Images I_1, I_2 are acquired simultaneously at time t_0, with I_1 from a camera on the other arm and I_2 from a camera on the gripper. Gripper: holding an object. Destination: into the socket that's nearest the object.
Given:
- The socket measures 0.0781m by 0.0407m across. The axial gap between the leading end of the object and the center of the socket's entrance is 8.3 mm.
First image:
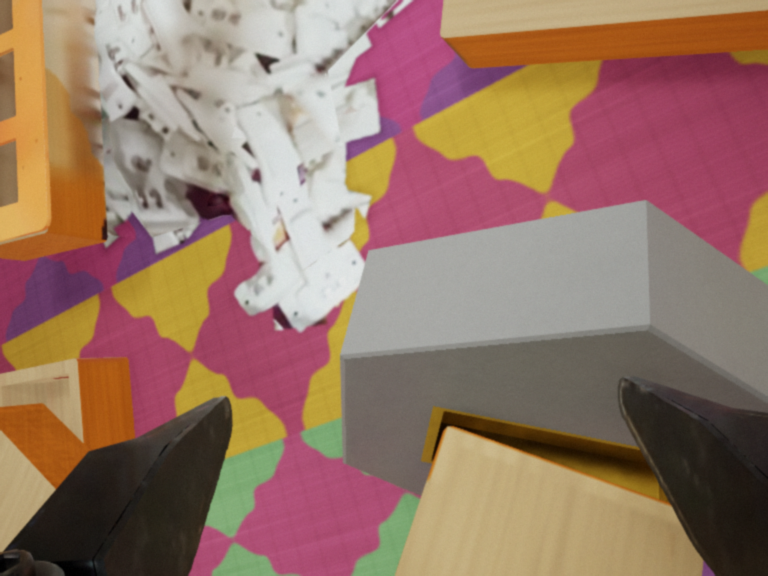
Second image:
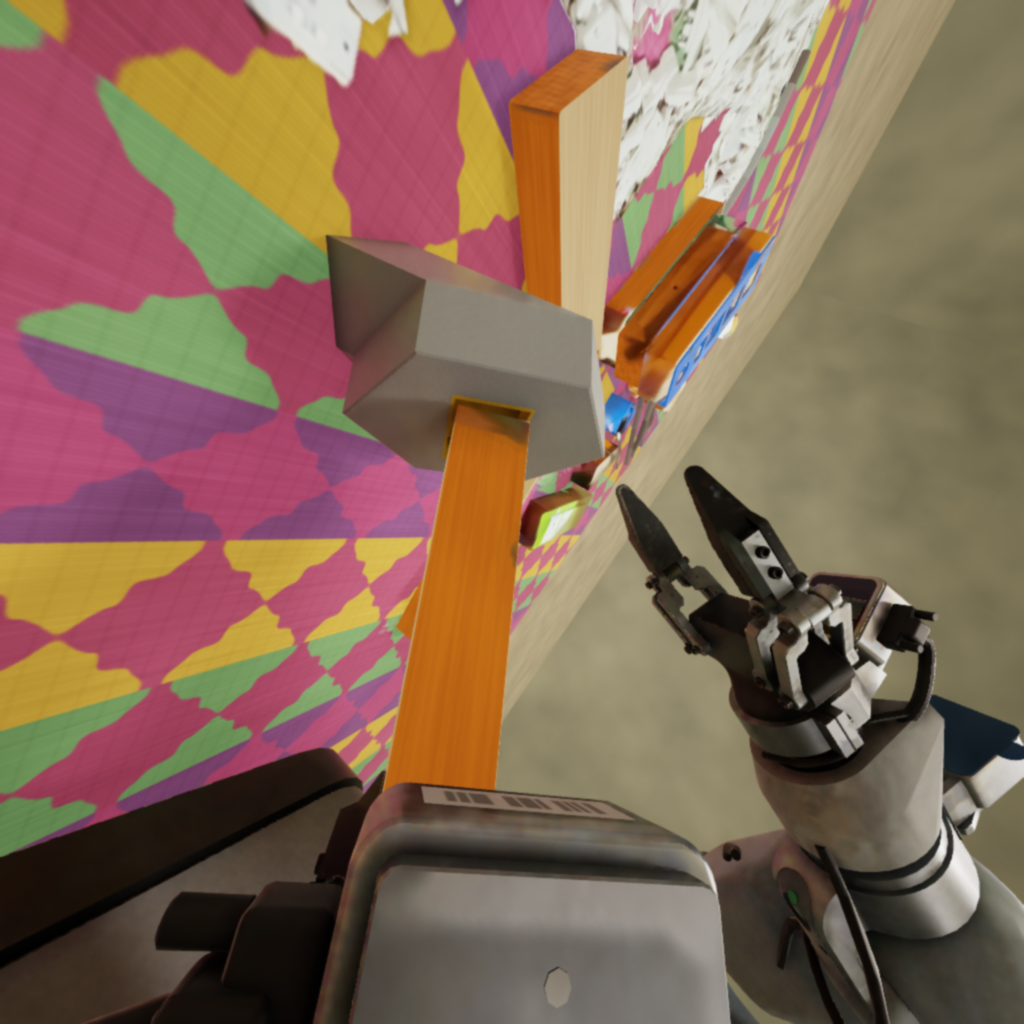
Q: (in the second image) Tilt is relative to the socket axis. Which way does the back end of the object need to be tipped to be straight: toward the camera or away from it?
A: The back end needs to be tipped away from the camera.
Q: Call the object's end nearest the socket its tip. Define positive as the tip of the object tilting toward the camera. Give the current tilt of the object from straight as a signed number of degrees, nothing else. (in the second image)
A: -9
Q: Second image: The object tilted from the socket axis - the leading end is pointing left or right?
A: Right
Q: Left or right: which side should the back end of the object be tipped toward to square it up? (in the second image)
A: Right
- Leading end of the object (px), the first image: (556, 487)
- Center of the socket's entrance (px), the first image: (558, 462)
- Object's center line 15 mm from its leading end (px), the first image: (545, 534)
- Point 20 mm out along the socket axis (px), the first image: (554, 525)
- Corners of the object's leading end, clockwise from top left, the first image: (447, 423), (707, 516), (655, 544), (434, 463)
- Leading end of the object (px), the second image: (481, 449)
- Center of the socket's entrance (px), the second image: (482, 437)
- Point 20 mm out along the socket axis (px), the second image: (479, 467)
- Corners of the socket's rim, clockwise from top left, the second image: (455, 398), (531, 412), (501, 465), (444, 456)
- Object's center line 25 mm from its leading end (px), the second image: (476, 485)
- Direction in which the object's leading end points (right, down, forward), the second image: [0.10, -0.90, 0.43]
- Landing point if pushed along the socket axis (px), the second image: (483, 437)
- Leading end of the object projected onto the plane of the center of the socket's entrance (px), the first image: (558, 461)
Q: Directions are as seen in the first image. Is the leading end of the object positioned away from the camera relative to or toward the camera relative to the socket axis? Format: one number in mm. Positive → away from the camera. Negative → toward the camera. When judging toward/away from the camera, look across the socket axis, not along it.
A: -1
